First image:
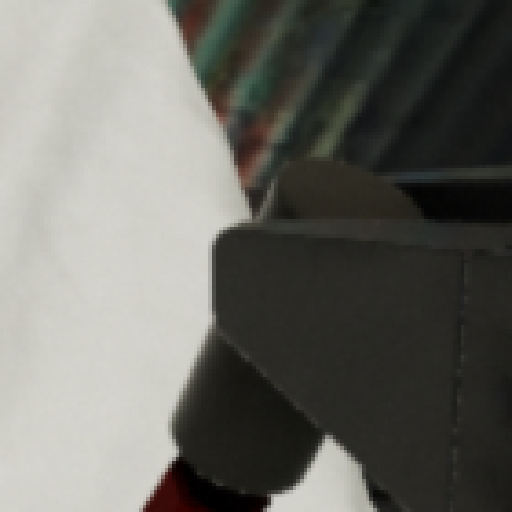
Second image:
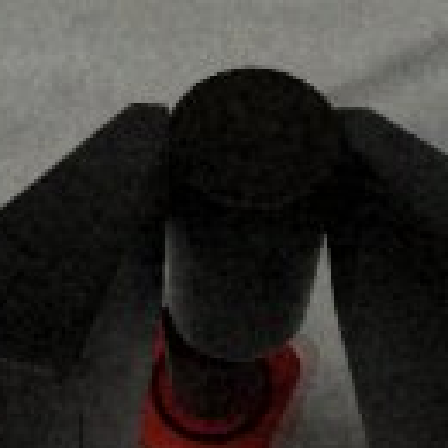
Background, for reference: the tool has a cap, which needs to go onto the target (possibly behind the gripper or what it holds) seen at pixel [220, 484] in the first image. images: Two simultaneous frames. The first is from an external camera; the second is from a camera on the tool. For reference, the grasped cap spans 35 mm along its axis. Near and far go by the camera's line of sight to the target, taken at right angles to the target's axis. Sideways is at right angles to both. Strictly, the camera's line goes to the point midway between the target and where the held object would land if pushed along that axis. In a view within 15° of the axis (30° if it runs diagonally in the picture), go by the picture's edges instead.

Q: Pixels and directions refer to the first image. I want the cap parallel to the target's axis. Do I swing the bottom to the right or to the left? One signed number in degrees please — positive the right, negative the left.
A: -6

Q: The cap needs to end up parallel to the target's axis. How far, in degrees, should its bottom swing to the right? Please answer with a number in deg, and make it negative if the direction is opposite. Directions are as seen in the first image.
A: -6

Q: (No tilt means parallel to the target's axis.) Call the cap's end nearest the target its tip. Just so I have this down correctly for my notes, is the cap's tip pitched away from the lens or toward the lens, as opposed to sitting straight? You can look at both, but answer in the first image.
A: Toward

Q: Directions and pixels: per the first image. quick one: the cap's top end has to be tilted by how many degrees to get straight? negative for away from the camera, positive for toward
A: +3°

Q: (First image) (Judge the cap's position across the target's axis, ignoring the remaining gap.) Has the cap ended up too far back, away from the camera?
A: Yes

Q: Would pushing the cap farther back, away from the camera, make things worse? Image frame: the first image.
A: Yes
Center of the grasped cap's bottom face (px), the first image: (238, 444)
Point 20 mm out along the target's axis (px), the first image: (297, 370)
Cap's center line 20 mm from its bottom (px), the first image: (302, 311)
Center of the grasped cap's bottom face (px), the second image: (238, 298)
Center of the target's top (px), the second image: (212, 321)
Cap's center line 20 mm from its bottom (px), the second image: (247, 213)
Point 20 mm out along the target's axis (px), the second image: (213, 262)
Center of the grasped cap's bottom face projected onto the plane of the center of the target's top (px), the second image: (237, 308)
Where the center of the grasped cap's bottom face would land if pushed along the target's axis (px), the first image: (226, 463)
